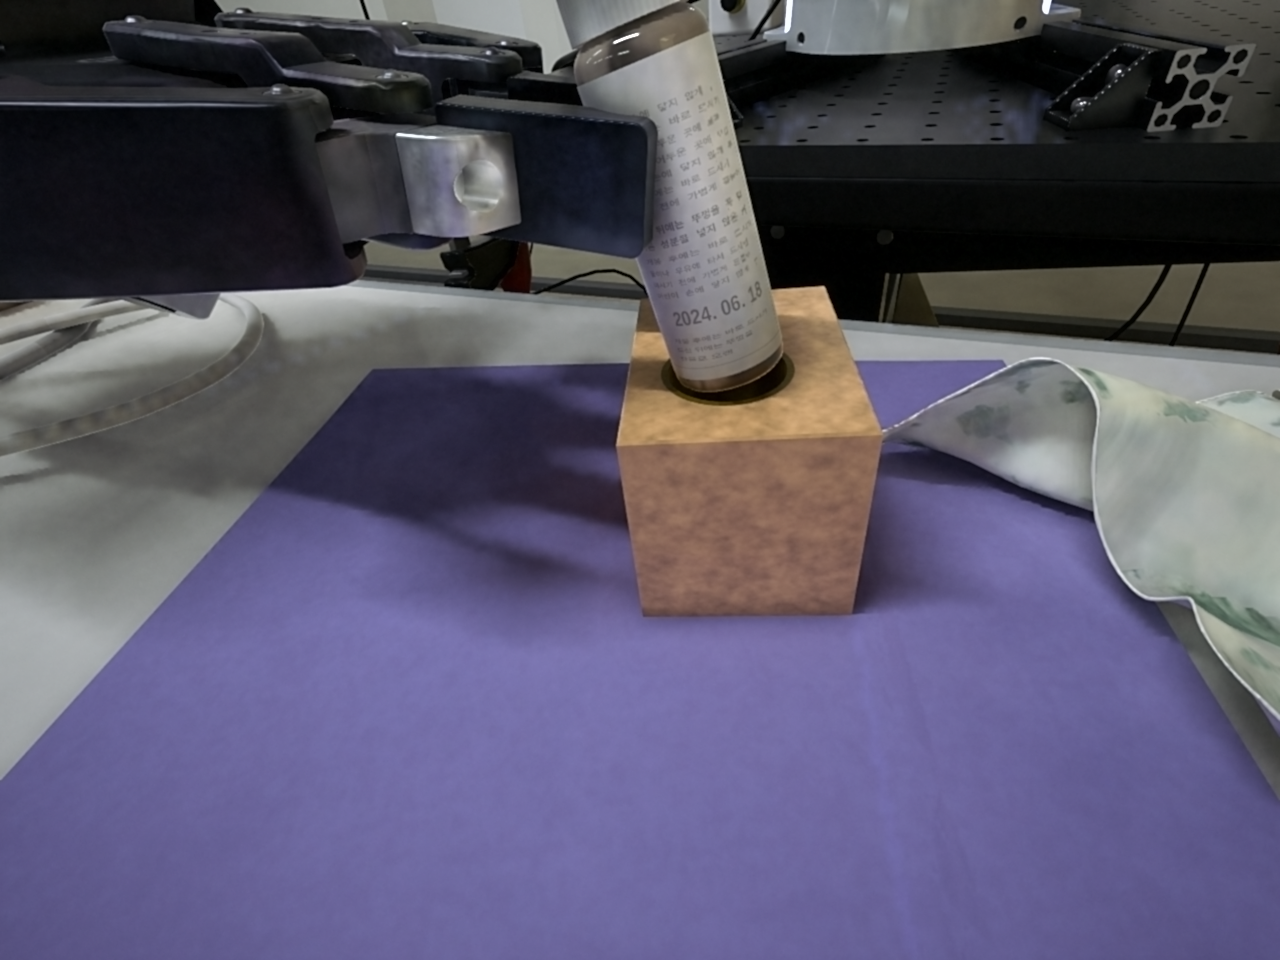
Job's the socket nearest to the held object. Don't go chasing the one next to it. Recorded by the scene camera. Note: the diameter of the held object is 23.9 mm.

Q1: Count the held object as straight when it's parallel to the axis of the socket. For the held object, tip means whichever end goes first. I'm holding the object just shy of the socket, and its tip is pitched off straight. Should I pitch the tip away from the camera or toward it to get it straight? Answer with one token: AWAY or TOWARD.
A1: AWAY
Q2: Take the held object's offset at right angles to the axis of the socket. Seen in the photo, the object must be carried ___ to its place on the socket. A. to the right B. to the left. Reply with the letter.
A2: B
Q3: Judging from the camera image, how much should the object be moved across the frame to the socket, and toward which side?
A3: 0.9 mm toward the left
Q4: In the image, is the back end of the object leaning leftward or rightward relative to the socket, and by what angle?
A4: Leftward, 13.9°
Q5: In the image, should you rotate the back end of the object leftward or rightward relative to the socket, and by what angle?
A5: Rightward, 13.9°
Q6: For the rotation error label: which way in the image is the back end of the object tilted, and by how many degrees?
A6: Left, 13.9°
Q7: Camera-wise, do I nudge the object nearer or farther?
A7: farther
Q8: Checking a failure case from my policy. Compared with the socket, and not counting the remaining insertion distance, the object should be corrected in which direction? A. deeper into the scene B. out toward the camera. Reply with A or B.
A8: A
